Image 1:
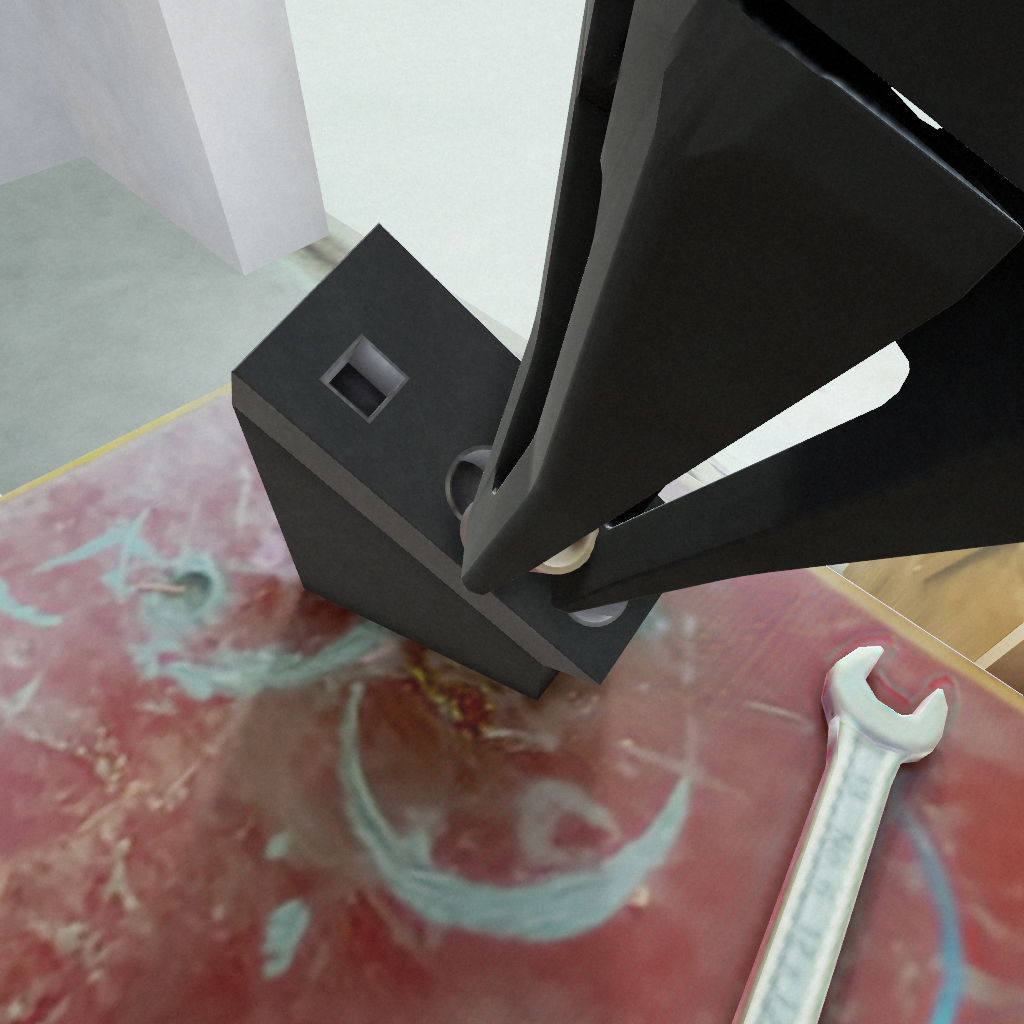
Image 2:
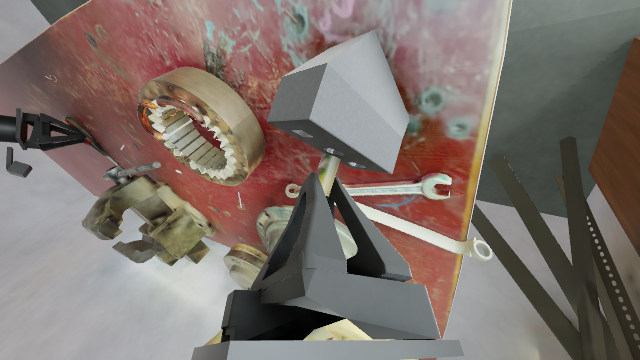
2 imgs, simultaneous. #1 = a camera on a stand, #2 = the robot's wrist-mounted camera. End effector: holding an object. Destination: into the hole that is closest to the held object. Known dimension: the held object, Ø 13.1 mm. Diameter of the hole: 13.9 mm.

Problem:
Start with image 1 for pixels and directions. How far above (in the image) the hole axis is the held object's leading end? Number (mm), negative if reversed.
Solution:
-8
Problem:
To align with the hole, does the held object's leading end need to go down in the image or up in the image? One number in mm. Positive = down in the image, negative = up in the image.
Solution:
-8
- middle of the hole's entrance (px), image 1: x=486, y=487
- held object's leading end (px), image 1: x=494, y=530
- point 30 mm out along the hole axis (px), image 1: x=556, y=469
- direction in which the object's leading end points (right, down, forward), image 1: [-0.36, 0.03, 0.93]
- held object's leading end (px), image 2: x=331, y=156
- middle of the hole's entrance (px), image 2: x=333, y=151
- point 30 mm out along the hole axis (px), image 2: x=319, y=194
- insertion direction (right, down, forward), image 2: [0.30, -0.95, 0.08]
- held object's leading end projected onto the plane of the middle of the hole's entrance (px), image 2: x=332, y=153
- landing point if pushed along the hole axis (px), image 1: x=490, y=530
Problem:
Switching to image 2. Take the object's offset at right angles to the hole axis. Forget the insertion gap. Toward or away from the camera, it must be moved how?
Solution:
Toward the camera
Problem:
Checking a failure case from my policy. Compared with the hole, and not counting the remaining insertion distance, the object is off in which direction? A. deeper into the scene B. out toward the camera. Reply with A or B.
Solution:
A
